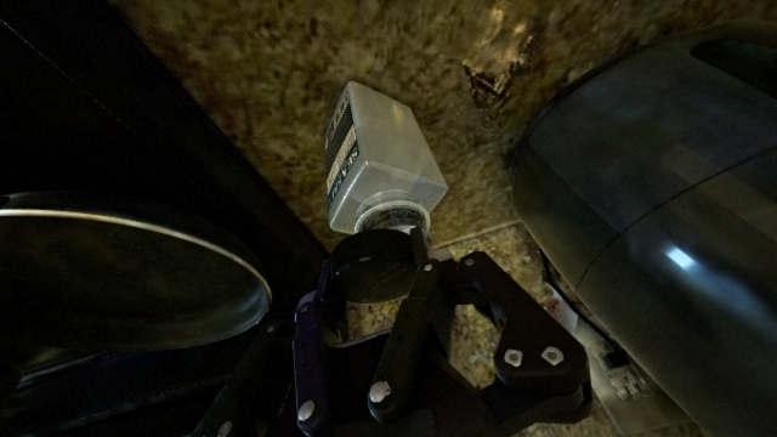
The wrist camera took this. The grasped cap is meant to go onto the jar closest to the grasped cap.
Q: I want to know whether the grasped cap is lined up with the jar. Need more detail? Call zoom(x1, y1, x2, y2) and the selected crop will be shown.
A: zoom(220, 120, 450, 350)
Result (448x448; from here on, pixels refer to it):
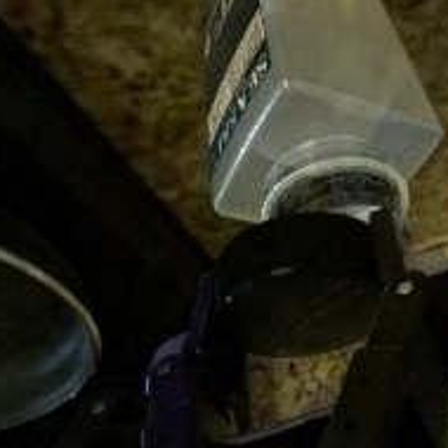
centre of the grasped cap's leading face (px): x=302, y=264
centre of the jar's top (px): x=344, y=247
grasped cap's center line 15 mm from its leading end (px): x=308, y=306
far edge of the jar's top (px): x=350, y=282
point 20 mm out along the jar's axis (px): x=357, y=296
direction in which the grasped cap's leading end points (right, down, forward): [-0.15, -0.75, 0.64]
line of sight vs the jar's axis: 56°
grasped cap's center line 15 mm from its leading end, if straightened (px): x=309, y=306
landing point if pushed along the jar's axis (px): x=296, y=235
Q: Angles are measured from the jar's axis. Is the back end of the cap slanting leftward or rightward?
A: It slants leftward.
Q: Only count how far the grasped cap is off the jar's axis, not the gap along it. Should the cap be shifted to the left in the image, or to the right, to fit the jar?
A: It should be shifted to the right.
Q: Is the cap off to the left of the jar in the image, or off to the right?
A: It's off to the left.
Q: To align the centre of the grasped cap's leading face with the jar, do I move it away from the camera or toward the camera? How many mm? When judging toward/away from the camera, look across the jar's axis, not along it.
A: away, 13.1 mm
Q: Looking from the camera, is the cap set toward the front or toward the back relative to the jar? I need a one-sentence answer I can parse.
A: It is set toward the front.
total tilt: 2°
